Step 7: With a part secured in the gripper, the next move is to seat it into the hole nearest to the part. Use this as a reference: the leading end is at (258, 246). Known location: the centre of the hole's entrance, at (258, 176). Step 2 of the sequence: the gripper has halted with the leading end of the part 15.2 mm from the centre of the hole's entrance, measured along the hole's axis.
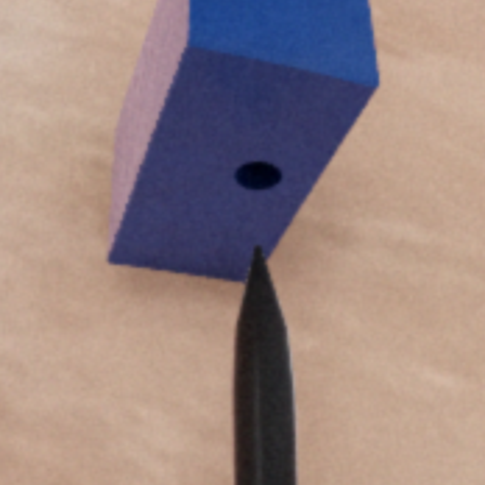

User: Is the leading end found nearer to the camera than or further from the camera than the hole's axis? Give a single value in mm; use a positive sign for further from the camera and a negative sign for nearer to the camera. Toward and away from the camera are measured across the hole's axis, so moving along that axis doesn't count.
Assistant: -2
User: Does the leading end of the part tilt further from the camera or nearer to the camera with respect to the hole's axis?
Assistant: Nearer
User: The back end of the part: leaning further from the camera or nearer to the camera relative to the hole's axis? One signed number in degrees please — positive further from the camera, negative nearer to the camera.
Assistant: 6.8
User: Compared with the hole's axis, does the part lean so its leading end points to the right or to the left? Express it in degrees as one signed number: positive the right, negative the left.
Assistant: -0.8
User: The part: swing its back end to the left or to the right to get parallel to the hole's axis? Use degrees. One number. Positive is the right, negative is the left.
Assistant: -0.8
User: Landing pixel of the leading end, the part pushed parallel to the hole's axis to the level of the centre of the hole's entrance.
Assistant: (256, 169)
